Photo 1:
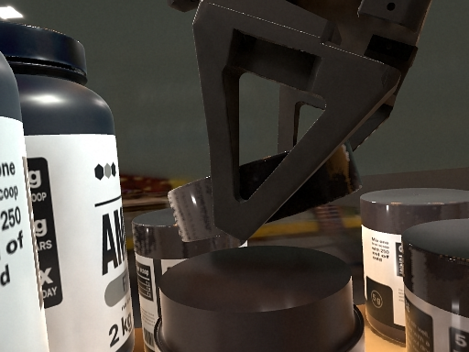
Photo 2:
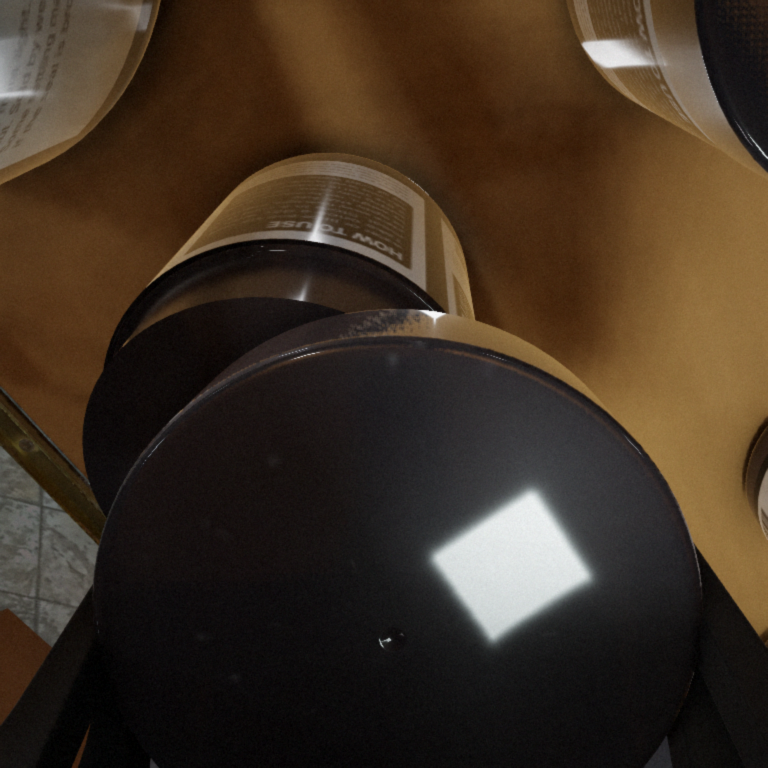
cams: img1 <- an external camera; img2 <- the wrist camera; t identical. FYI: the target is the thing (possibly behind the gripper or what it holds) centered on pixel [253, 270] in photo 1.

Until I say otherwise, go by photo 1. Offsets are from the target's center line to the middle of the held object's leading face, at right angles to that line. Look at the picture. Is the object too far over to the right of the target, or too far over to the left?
right
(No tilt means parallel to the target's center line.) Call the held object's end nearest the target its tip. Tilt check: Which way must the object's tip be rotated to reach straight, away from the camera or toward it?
The tip must be rotated 6° away from the camera.
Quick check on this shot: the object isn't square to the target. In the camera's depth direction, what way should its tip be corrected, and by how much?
Away from the camera, 6°
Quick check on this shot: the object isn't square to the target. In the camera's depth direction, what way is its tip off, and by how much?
Toward the camera, 6°
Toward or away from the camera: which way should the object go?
Toward the camera
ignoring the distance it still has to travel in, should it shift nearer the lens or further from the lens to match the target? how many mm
nearer the lens, 23.3 mm
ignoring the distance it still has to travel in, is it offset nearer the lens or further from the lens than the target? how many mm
further from the lens, 23.3 mm
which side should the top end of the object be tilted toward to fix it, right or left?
right
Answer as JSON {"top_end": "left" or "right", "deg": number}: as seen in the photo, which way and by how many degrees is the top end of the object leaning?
{"top_end": "left", "deg": 13}
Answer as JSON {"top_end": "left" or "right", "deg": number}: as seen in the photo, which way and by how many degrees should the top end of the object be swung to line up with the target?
{"top_end": "right", "deg": 13}
